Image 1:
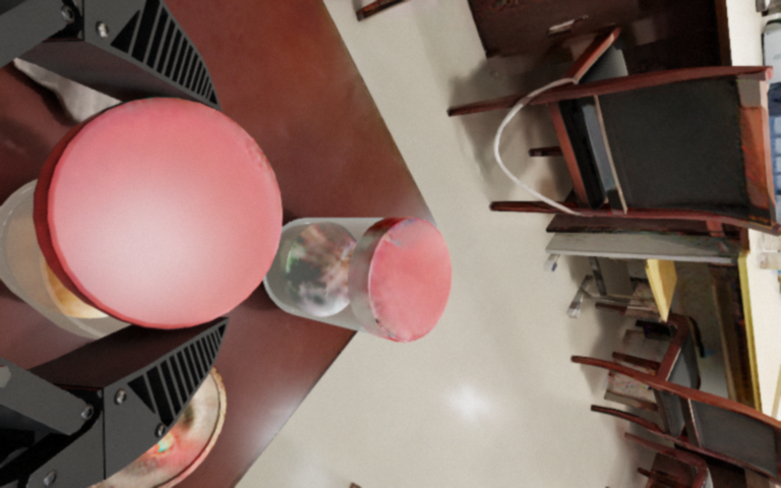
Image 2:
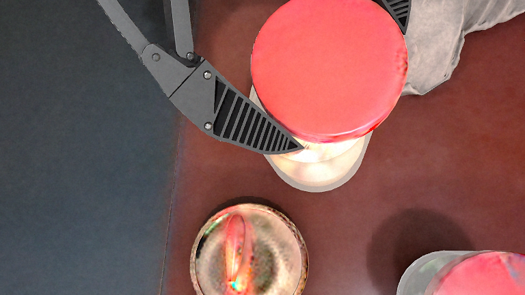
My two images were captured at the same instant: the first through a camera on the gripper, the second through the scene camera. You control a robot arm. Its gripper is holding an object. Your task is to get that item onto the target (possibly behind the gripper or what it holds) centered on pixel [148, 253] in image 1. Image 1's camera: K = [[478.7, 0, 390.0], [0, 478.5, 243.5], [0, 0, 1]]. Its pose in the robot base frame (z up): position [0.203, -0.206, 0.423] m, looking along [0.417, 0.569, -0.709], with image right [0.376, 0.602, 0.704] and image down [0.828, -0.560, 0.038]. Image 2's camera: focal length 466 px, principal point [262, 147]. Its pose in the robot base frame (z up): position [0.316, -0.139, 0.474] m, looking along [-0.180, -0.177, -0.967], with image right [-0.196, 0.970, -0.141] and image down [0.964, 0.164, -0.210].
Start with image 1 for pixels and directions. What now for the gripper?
Shift the object 13.8 mm down in the image and 0.8 mm away from the camera. Then push it straight on.
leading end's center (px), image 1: [165, 214]
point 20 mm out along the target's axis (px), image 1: [169, 256]
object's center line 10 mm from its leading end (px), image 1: [177, 214]
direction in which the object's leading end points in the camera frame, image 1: [-0.72, -0.05, 0.69]
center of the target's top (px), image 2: [309, 102]
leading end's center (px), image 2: [327, 72]
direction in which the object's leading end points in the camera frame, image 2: [0.13, 0.19, 0.97]
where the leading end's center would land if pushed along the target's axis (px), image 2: [327, 83]
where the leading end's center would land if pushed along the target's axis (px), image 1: [149, 214]
